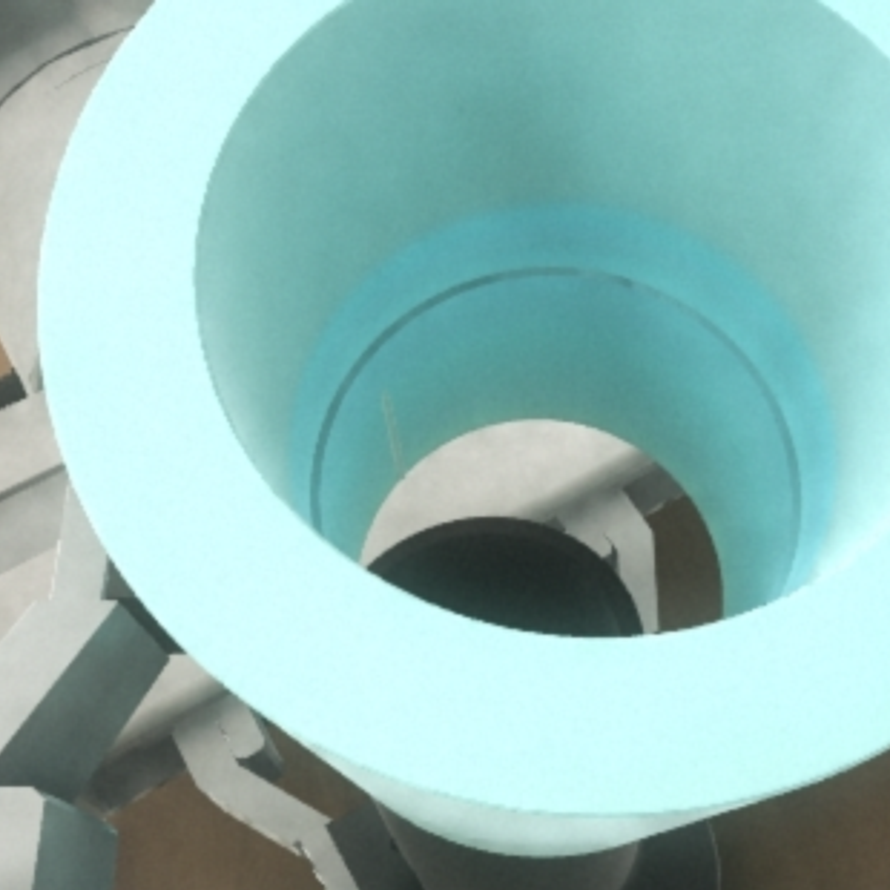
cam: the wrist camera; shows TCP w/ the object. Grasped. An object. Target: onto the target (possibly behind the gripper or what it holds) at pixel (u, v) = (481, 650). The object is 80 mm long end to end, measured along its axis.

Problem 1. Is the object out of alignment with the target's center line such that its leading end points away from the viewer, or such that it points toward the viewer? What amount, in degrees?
16.2 degrees away

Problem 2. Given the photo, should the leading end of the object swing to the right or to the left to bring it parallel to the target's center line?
Right

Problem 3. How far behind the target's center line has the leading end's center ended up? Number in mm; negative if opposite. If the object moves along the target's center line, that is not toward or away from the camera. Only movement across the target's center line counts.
-1

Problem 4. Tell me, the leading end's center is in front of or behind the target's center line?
In front
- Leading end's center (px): (539, 590)
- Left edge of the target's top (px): (318, 675)
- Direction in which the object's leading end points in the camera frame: [0.01, 0.28, 0.96]
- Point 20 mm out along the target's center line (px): (466, 575)
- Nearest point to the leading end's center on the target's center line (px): (469, 591)
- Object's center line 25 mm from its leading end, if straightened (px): (527, 472)
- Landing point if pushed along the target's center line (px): (545, 649)
